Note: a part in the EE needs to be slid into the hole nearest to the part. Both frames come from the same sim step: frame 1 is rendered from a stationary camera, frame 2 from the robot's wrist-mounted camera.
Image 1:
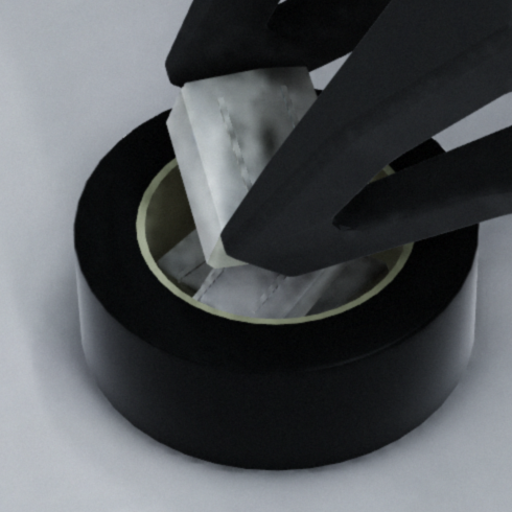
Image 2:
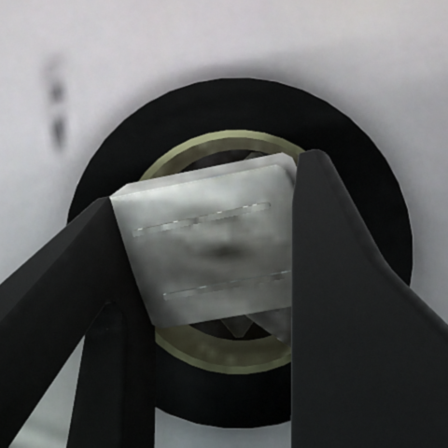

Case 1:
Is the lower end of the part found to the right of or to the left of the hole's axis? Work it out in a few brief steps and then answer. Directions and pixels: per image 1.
Leading end at [248, 181], hole at [276, 221]
Gap along the axis ≈ 8.7 mm
Pushed straight in, it lands at [250, 225]
Its miss has a component of 26.7 px to the left
Scale that way ≈ 7.1 px/mm
Offset = 26.7 / 7.1 = 3.8 mm
Answer: Left
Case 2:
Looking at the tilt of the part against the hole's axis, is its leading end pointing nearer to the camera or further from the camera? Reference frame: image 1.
Further
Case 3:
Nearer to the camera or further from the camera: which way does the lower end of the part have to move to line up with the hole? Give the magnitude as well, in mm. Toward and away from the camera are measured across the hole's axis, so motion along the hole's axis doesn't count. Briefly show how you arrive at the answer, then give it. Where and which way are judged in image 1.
Leading end at [248, 181], hole at [276, 221]
Gap along the axis ≈ 8.7 mm
Pushed straight in, it lands at [250, 225]
Its miss has a component of 3.3 px nearer to the camera
Scale that way ≈ 5.04 px/mm
Offset = 3.3 / 5.04 = 0.7 mm
Answer: 0.7 mm further
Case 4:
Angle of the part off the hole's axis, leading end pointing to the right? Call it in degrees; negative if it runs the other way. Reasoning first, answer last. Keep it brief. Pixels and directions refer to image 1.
Leading end at [248, 181]
10 mm back along its center line: [269, 138]
If it were straight, that would be at [247, 129]
The difference has a component of 21.6 px to the right
At about 7.32 px/mm, that's 21.6 / 7.32 = 3.0 mm
Its tail end leans asin(3.0 / 10) = 17° that way, so its leading end points to the left
Answer: -17
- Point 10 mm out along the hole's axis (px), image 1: [275, 171]
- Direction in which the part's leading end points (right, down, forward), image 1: [-0.31, 0.57, 0.76]
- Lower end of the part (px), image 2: [231, 229]
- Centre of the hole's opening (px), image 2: [236, 250]
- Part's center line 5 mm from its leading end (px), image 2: [225, 240]
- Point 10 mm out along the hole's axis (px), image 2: [234, 255]
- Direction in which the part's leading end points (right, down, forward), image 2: [0.17, -0.24, 0.95]
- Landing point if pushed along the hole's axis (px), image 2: [233, 227]
